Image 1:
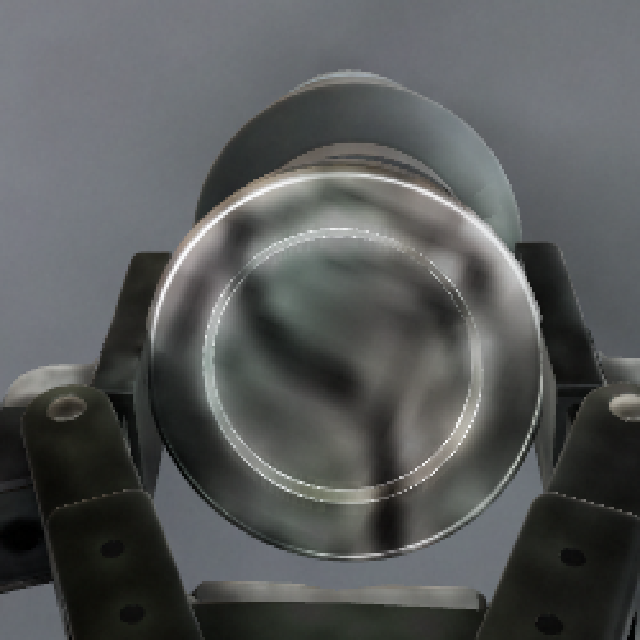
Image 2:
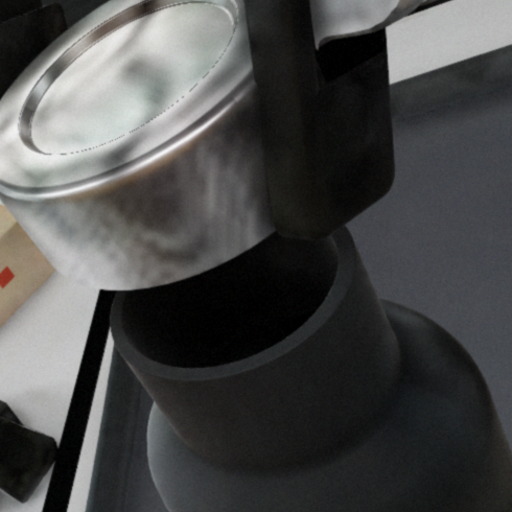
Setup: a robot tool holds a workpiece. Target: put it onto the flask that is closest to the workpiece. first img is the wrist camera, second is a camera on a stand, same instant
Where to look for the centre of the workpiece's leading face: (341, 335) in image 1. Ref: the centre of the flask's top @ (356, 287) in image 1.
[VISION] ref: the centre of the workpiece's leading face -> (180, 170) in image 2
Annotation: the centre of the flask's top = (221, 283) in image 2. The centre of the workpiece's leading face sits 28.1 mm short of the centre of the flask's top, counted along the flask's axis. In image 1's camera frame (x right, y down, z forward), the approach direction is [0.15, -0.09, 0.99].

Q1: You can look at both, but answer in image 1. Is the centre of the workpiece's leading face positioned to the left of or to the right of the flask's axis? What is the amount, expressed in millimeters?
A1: left, 2.4 mm
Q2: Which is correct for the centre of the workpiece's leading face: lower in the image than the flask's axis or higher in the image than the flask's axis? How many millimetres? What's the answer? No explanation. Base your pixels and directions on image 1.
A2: lower, 2.3 mm
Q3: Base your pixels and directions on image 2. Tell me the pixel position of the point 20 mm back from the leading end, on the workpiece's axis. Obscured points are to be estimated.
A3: (129, 84)
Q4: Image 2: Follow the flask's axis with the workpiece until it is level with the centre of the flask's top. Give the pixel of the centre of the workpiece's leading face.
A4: (238, 276)
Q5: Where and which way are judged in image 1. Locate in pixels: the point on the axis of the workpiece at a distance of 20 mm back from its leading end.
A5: (340, 361)
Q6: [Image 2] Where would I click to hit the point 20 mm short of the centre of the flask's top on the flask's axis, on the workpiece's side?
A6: (180, 210)
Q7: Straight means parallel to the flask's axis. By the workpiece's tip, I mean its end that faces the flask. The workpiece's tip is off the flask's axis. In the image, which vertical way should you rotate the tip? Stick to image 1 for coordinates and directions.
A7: Up
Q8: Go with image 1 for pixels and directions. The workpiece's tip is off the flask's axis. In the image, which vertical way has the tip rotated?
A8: Down
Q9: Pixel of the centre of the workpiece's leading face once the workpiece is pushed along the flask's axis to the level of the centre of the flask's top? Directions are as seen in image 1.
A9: (342, 299)
